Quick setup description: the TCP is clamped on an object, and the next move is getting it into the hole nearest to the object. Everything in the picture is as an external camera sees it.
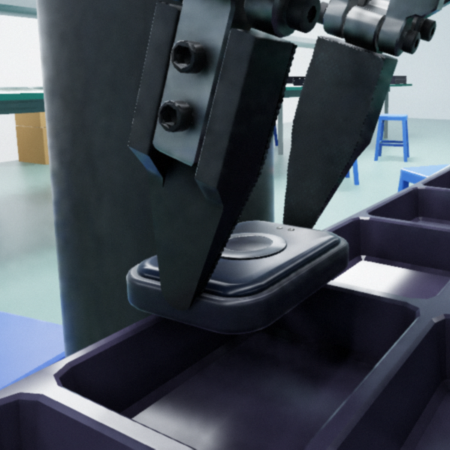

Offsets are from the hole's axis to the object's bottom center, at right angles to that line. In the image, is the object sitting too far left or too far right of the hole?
Left

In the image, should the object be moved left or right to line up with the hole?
Right

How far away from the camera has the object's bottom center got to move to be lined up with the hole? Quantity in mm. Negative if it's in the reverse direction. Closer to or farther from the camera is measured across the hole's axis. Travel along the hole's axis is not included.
-14.9

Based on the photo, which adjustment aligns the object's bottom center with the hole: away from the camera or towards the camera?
towards

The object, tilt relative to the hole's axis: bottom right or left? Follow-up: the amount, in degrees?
0°

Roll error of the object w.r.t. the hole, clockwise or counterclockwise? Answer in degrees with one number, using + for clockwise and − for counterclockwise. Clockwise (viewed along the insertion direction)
-2

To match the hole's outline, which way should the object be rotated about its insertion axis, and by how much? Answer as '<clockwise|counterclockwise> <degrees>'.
clockwise 2

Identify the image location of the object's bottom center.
(248, 283)

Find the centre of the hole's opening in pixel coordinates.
(260, 337)

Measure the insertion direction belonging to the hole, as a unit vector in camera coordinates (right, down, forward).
[-0.01, 0.99, 0.16]

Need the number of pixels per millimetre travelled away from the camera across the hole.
2.1

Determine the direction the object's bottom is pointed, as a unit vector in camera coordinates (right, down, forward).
[-0.01, 0.99, 0.16]

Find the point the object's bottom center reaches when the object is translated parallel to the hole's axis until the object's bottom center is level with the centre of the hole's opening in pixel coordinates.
(248, 309)

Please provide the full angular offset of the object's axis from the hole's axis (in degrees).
0
